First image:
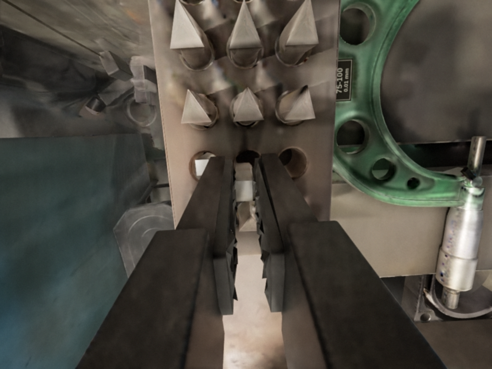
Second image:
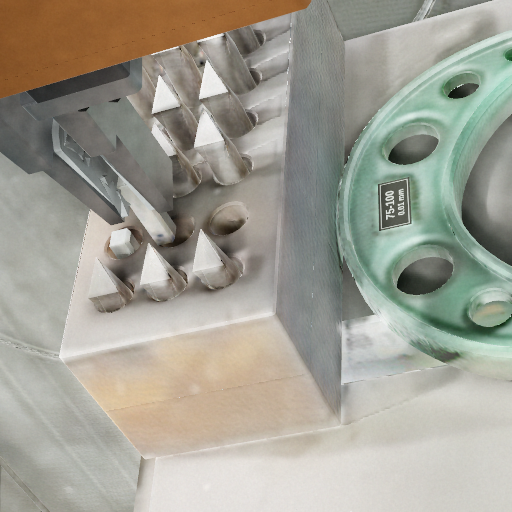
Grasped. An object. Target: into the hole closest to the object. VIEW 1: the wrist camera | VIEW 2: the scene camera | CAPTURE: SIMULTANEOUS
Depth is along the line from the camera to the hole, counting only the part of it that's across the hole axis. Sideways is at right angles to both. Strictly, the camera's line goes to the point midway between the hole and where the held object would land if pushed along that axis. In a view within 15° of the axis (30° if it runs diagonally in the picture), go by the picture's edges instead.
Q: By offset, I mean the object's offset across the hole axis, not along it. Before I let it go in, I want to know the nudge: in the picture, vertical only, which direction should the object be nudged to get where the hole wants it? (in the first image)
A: Up
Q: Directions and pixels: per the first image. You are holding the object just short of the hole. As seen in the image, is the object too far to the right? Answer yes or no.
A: No
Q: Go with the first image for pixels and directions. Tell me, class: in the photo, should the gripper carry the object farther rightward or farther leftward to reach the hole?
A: It should carry it farther rightward.
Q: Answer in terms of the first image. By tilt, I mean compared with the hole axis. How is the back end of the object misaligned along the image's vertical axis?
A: Tilted down
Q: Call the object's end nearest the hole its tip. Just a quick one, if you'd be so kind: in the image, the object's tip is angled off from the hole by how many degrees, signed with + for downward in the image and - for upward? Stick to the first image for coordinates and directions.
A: -2.9°
